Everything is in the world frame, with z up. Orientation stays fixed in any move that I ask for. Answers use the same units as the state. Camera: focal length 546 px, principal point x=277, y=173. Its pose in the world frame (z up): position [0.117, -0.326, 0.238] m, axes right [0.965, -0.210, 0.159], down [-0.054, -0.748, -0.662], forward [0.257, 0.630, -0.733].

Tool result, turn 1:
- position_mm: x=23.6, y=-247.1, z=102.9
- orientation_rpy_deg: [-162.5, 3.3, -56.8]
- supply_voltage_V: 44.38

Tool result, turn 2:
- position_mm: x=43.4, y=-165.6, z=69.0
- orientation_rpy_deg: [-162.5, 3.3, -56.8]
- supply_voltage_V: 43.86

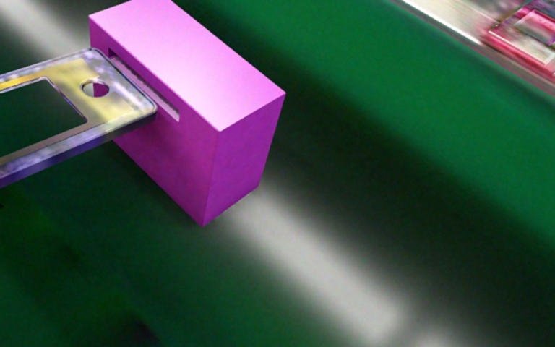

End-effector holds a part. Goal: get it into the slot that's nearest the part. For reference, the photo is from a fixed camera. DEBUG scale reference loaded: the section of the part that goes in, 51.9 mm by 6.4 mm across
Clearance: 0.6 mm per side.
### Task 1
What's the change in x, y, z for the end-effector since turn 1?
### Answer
x=19.8, y=81.5, z=-33.9

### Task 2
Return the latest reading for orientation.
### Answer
[-162.5, 3.3, -56.8]

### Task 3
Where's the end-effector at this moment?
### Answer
x=43.4, y=-165.6, z=69.0

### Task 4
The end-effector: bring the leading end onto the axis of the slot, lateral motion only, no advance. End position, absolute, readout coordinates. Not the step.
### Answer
x=45.6, y=-168.8, z=67.1
